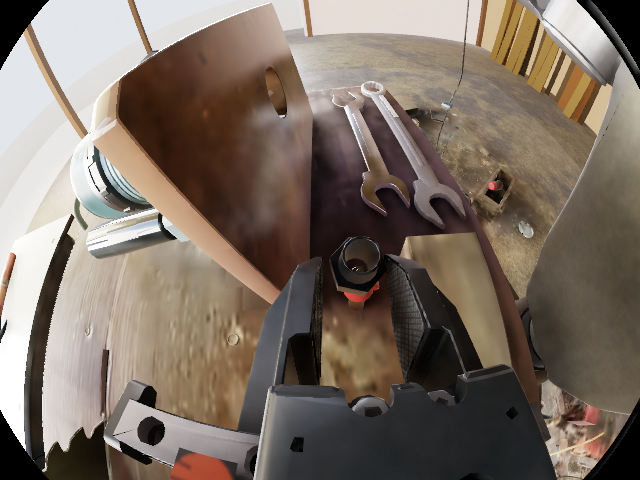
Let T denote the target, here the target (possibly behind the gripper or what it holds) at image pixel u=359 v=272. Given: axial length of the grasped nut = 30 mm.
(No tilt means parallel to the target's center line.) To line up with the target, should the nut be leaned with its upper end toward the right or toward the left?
Its upper end should be leaned toward the left.
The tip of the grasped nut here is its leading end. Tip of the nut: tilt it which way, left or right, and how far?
4° to the right
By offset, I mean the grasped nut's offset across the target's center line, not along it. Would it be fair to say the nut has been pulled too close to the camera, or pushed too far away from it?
pulled
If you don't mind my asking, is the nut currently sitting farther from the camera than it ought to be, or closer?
closer
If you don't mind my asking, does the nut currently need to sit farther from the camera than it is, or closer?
farther
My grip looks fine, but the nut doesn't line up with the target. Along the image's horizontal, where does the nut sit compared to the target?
To the left of it.
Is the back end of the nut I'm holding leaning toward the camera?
Yes.
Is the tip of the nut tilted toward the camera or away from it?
away
